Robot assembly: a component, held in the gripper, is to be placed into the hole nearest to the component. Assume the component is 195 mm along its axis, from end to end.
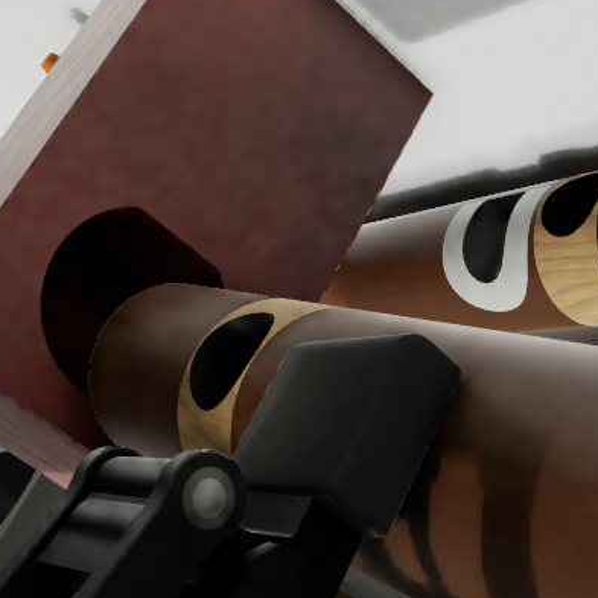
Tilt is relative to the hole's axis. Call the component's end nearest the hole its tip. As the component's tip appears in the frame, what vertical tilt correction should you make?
Tip tilted down

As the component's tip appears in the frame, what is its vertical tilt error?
Tip tilted up

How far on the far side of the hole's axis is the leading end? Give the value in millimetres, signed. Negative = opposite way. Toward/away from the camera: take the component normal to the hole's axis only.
3

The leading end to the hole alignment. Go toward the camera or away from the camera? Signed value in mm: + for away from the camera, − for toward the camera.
-3

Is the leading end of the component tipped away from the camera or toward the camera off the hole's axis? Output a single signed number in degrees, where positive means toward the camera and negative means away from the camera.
-3

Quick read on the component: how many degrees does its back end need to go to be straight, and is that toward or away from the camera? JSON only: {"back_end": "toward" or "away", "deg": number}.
{"back_end": "away", "deg": 3}

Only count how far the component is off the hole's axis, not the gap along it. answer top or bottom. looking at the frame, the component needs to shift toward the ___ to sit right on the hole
top

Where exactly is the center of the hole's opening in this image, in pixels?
(137, 307)

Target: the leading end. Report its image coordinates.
(175, 373)

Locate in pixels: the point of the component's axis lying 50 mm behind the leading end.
(331, 423)

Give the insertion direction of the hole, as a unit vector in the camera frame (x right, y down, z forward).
[-0.52, 0.11, 0.85]

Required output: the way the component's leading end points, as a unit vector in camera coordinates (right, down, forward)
[-0.48, -0.04, 0.88]

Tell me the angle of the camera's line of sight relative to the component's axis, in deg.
25 degrees

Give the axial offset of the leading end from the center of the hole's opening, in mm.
5 mm

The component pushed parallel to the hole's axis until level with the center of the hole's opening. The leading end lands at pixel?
(162, 374)
